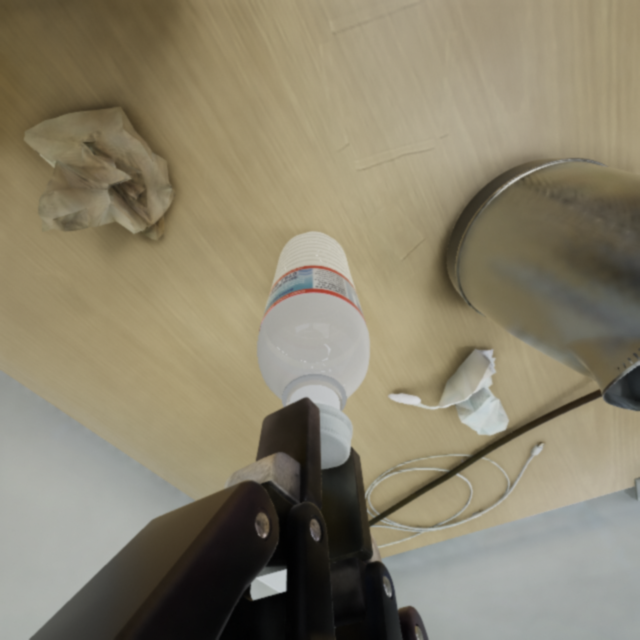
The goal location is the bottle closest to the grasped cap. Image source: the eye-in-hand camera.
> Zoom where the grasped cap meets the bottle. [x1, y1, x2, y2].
[260, 360, 370, 470]
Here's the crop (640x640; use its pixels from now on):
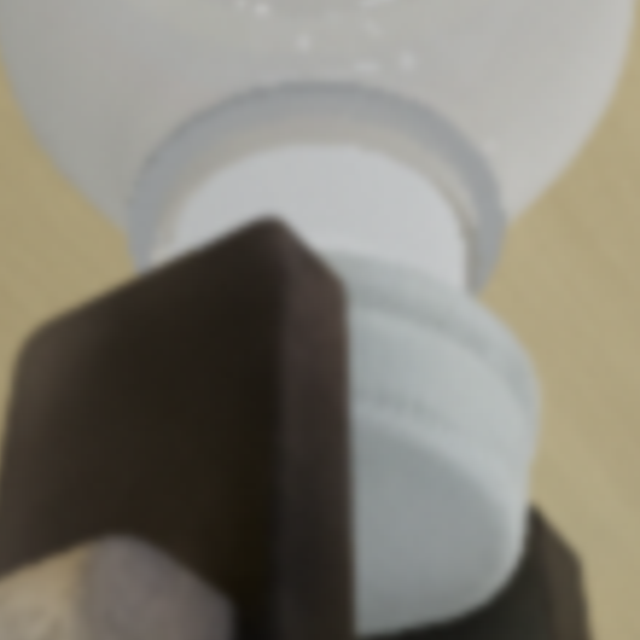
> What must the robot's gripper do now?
Tilt the grasped cap's rear end 9 degrees to the right and 4 degrees toward the viewer, pivoting on its leading end. Move the grasped cap 1.5 mm to the left. Then guide it straight on.
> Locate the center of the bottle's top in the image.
(317, 346)
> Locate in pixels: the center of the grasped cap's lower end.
(339, 381)
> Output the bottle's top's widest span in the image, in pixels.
308
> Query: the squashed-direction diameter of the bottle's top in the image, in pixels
212
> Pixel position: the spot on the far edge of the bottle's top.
(319, 449)
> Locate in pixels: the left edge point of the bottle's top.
(162, 350)
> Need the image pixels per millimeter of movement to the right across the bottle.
13.9
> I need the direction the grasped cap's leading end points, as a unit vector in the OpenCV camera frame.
[0.13, -0.57, 0.81]
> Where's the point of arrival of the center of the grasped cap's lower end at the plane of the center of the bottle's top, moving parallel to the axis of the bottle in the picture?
(338, 345)
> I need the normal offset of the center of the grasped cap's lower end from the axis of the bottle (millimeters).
1.5
